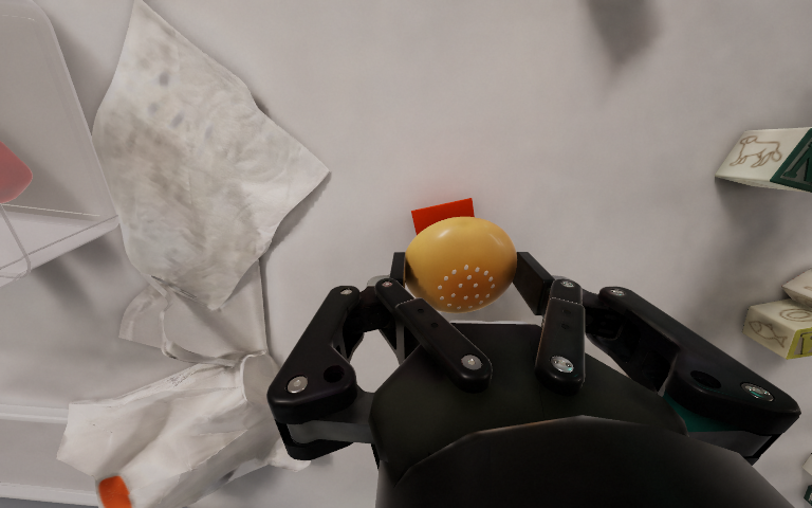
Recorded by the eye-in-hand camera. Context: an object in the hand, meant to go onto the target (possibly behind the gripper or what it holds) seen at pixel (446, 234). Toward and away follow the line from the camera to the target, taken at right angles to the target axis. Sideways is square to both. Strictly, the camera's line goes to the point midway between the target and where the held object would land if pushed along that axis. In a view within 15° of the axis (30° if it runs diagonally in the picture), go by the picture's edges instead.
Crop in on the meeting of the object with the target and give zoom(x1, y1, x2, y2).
zoom(340, 140, 530, 330)
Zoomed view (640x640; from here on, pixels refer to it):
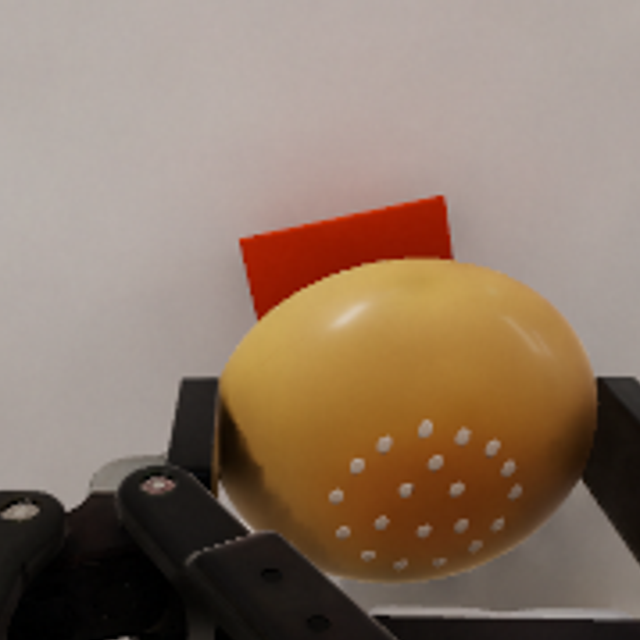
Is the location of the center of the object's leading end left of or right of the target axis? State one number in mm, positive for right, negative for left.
+0.8
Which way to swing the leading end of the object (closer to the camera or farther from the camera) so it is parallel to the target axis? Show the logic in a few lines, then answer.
Leading end at (398, 428)
10 mm back along its center line: (406, 460)
If it were straight, that would be at (405, 451)
The difference has a component of 8.8 px farther from the camera
At about 4.71 px/mm, that's 8.8 / 4.71 = 1.9 mm
Its tail end leans asin(1.9 / 10) = 11° that way, so its leading end points closer to the camera
Answer: farther
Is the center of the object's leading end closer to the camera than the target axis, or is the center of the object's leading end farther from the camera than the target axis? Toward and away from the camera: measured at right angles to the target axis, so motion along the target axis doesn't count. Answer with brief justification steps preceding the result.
Leading end at (398, 428), target at (358, 317)
Gap along the axis ≈ 8.1 mm
Pushed straight on, it lands at (392, 410)
Its miss has a component of 98.7 px farther from the camera
Scale that way ≈ 4.57 px/mm
Offset = 98.7 / 4.57 = 21.6 mm
Answer: farther
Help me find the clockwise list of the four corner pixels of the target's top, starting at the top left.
(236, 238), (447, 192), (473, 392), (279, 428)
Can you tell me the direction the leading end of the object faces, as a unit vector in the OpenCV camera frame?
[0.01, -0.56, 0.83]
